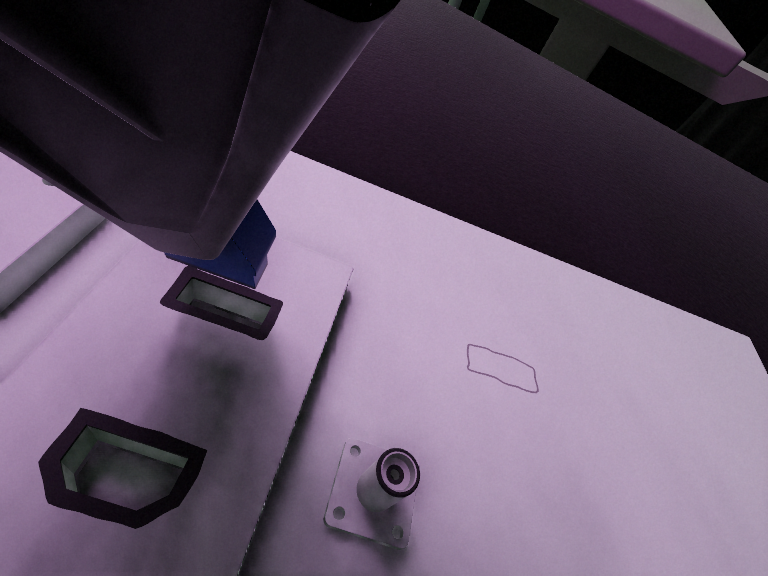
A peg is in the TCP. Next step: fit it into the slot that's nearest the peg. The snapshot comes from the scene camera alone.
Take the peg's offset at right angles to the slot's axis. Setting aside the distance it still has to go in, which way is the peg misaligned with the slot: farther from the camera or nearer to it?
Farther

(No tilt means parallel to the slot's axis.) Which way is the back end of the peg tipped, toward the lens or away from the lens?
Toward the lens

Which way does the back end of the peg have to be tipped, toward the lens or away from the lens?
Away from the lens

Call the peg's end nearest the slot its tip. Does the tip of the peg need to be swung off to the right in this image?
No.

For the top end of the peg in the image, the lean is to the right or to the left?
left
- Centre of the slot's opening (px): [225, 302]
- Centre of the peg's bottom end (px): [218, 260]
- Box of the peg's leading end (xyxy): [166, 232, 268, 289]
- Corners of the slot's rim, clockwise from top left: [191, 275], [272, 305], [259, 330], [174, 299]
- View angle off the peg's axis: 29 degrees
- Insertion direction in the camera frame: [-0.30, 0.60, 0.74]
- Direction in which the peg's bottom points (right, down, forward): [-0.22, 0.41, 0.89]
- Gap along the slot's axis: 13.4 mm
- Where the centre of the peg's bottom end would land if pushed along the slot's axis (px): [218, 299]
